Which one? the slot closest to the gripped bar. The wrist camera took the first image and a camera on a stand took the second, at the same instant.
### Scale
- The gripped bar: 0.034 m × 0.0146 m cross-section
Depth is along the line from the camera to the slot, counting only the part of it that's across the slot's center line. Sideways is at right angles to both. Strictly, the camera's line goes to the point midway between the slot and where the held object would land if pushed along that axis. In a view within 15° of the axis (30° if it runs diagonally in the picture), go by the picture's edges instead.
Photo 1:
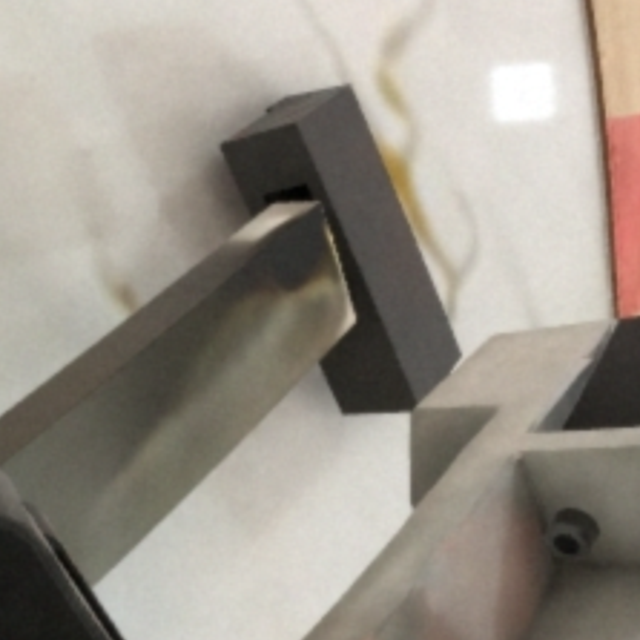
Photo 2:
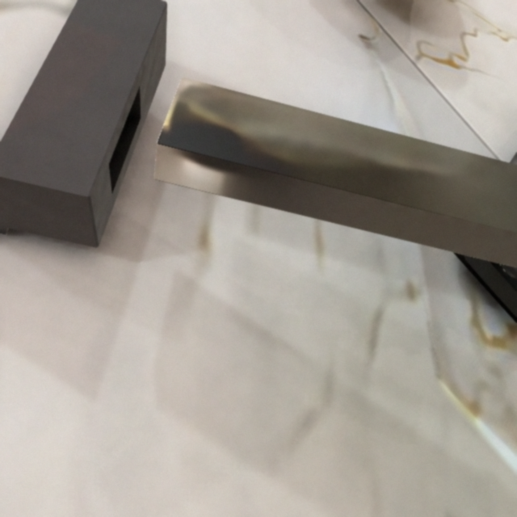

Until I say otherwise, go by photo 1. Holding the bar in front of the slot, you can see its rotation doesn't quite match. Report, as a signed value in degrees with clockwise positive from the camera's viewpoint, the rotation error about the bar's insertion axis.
+9 degrees
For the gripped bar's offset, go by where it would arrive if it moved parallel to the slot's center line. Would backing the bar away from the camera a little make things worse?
No
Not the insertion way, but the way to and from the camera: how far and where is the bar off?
11.4 mm too close to the camera
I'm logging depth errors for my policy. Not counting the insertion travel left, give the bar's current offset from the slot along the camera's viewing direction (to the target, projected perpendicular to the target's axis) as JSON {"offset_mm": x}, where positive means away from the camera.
{"offset_mm": -11.4}
